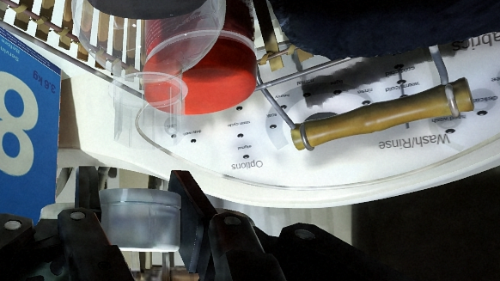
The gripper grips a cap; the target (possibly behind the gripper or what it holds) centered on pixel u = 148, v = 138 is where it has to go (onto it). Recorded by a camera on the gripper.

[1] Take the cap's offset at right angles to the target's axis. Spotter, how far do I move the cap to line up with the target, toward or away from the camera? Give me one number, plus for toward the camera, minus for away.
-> -2.7 mm

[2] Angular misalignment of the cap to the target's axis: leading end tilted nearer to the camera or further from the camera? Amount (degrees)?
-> nearer, 4°

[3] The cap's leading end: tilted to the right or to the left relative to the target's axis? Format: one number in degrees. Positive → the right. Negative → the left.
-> 0
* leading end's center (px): (136, 195)
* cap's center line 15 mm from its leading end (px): (135, 237)
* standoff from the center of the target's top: 22.7 mm
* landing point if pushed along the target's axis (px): (137, 136)
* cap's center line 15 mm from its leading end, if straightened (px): (135, 237)
